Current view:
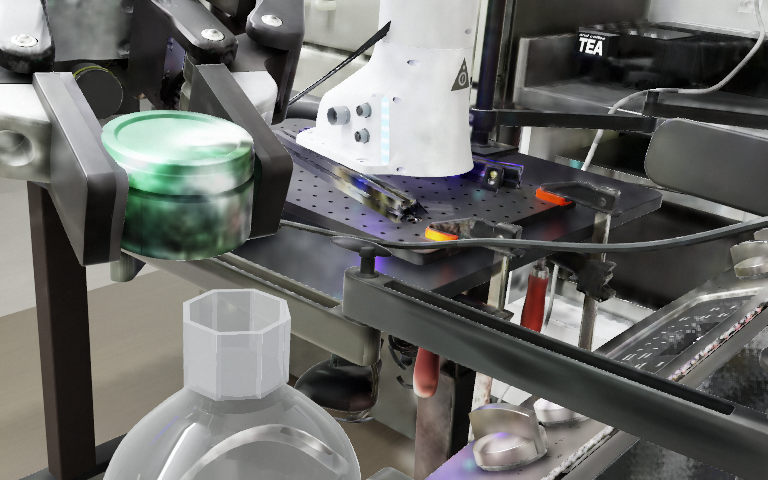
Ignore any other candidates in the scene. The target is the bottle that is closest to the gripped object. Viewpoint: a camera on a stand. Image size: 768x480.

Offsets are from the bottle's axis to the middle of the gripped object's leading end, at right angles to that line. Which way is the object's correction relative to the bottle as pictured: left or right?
Right
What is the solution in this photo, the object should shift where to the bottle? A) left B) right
B
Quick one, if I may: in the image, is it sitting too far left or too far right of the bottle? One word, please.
left
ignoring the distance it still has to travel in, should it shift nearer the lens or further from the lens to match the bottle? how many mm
further from the lens, 6.2 mm
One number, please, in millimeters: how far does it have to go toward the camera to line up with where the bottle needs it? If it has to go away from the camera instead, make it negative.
-6.2 mm
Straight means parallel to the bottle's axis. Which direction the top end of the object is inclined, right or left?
It is inclined to the right.
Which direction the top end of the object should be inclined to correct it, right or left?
It should be inclined to the left.
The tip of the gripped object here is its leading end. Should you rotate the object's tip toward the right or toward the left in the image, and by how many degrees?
Toward the right, 2.9°
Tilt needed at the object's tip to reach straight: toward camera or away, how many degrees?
Toward, 6.9°
